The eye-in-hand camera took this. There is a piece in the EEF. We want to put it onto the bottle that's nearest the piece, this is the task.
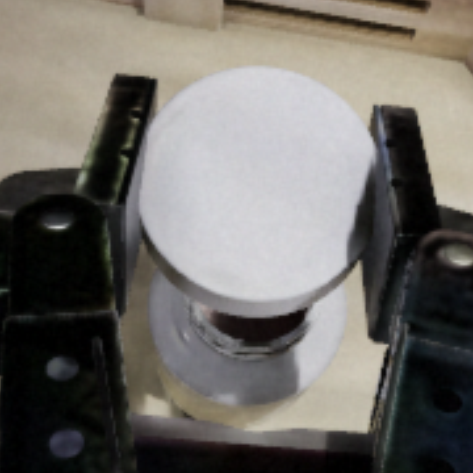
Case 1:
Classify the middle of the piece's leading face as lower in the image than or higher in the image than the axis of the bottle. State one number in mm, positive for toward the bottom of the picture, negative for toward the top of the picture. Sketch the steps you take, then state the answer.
Leading end at (256, 200), bottle at (256, 280)
Gap along the axis ≈ 77.0 mm
Pushed straight on, it lands at (235, 305)
Its miss has a component of 25.9 px toward the bottom of the picture
Scale that way ≈ 3.88 px/mm
Offset = 25.9 / 3.88 = 6.7 mm
Answer: 6.7
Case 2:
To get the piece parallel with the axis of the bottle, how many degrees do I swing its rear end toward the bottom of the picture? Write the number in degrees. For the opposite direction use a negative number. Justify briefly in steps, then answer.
Leading end at (256, 200)
10 mm back along its center line: (260, 180)
If it were straight, that would be at (260, 178)
The difference has a component of 1.7 px toward the bottom of the picture
At about 5.86 px/mm, that's 1.7 / 5.86 = 0.3 mm
Its rear end leans asin(0.3 / 10) = 2° that way, so its leading end points toward the top of the picture
Answer: -2
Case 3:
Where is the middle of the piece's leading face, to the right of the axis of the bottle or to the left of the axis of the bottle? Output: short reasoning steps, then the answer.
Leading end at (256, 200), bottle at (256, 280)
Gap along the axis ≈ 77.0 mm
Pushed straight on, it lands at (235, 305)
Its miss has a component of 20.3 px to the left
Scale that way ≈ 3.98 px/mm
Offset = 20.3 / 3.98 = 5.1 mm
Answer: Left
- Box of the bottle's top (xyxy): [186, 215, 324, 349]
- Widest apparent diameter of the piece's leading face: 237 px
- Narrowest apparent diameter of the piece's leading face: 223 px
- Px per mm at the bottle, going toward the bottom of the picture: 3.8
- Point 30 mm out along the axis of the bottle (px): (265, 245)
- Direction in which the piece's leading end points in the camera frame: [-0.11, 0.31, 0.94]
